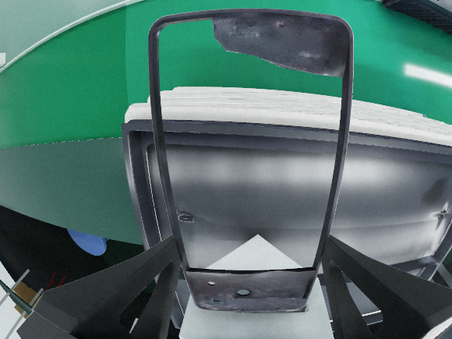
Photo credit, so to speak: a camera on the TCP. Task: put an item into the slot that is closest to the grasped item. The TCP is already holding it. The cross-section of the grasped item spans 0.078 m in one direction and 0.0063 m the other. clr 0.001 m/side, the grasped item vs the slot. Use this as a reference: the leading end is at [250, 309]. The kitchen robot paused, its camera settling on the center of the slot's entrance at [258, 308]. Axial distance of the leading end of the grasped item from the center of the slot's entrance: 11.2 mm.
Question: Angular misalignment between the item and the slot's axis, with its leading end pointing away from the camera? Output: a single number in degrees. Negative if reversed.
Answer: 1
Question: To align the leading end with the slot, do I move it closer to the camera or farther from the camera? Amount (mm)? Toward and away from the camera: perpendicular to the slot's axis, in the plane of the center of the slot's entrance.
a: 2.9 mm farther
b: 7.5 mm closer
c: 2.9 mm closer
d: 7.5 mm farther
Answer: d
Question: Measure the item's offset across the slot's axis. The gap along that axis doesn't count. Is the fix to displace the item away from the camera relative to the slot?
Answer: Yes
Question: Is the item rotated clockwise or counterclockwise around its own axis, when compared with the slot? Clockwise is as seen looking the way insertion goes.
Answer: Counterclockwise
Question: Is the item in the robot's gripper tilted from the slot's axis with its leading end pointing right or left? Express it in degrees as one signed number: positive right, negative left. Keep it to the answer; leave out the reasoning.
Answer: 3
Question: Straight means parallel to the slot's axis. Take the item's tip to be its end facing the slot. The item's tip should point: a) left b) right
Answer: a
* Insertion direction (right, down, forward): [-0.05, 0.94, 0.33]
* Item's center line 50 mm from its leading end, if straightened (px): [256, 265]
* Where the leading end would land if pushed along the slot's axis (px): [249, 315]
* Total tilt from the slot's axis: 3 deg
